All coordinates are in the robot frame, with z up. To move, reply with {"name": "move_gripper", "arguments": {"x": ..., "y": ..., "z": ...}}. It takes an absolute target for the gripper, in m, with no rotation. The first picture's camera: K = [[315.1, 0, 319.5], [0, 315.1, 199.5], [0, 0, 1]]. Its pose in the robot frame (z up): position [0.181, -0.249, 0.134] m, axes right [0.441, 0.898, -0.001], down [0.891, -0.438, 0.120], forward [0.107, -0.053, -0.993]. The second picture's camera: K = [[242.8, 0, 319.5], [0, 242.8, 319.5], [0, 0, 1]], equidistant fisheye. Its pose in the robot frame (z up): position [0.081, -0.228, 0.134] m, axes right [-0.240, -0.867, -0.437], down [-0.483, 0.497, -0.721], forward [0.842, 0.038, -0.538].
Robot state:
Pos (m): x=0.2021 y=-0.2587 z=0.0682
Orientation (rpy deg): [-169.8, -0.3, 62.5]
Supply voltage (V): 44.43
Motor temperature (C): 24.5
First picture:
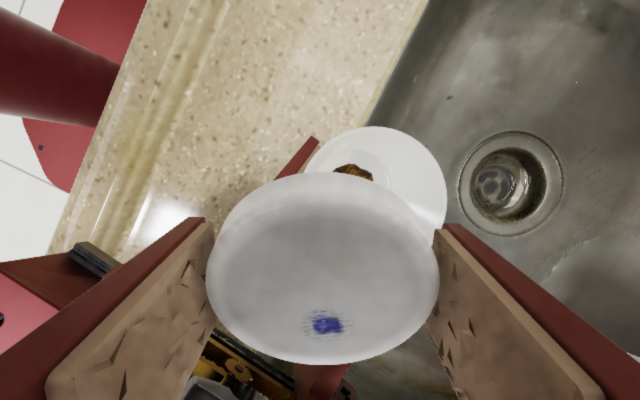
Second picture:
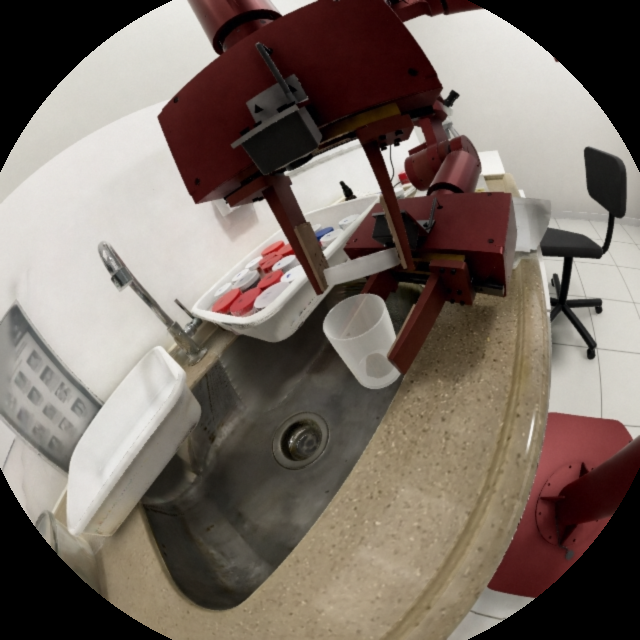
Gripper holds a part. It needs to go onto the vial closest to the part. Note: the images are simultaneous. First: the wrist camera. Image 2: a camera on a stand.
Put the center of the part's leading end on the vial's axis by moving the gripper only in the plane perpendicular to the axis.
{"name": "move_gripper", "arguments": {"x": 0.1984, "y": -0.2419, "z": 0.0682}}
